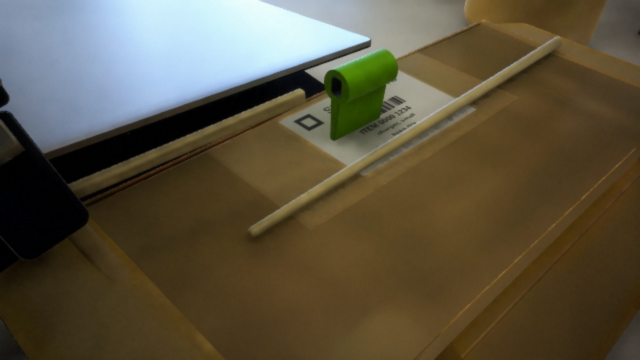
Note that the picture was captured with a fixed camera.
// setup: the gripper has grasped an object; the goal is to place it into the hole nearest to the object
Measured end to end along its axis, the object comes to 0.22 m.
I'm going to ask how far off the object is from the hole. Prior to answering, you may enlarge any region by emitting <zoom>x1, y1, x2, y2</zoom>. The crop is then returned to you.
<zoom>220, 10, 360, 150</zoom>
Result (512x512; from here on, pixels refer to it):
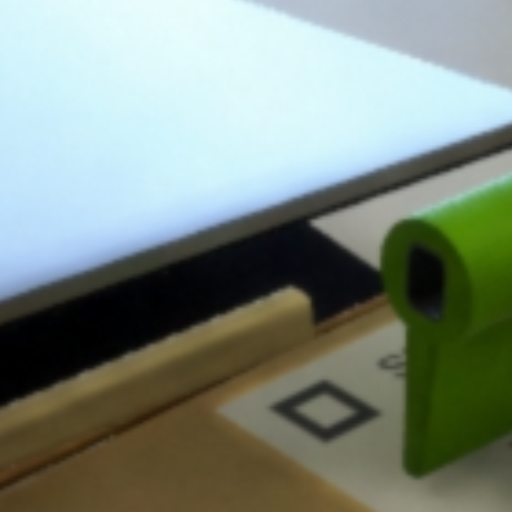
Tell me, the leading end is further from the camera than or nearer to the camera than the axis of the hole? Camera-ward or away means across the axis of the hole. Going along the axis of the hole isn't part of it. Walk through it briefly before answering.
Leading end at (303, 313), hole at (425, 282)
Gap along the axis ≈ 19.1 mm
Pushed straight in, it lands at (442, 253)
Its miss has a component of 26.6 px nearer to the camera
Scale that way ≈ 6.31 px/mm
Offset = 26.6 / 6.31 = 4.2 mm
So: nearer
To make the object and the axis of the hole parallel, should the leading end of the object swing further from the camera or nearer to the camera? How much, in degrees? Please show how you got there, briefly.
If it were straight, the object would be seen about 54° from end-on
It's seen about 64° from end-on
Its tail end leans 64 - 54 = 10° further from the camera, so its leading end points nearer to the camera
So: 10° further
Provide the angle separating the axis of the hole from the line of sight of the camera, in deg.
50
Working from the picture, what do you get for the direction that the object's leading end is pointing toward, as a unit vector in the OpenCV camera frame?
[0.82, -0.40, 0.41]
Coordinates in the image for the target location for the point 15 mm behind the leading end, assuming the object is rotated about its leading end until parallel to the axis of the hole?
(184, 365)
